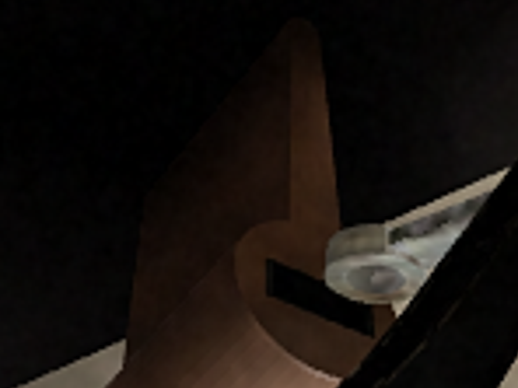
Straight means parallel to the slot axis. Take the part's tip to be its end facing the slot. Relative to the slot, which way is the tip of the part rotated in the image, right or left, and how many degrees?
Left, 19 degrees

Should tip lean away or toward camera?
toward
